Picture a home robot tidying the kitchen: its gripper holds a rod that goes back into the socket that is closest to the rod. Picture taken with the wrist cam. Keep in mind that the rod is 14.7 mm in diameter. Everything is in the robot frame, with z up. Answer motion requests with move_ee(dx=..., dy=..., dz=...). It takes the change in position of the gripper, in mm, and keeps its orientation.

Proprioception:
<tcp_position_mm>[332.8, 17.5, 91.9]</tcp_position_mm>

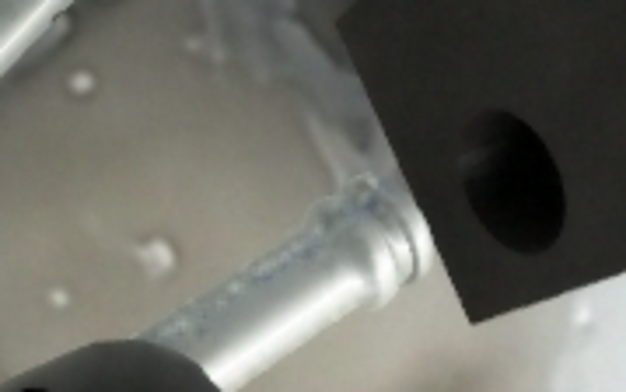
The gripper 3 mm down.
move_ee(dx=0.0, dy=0.0, dz=-3.0)
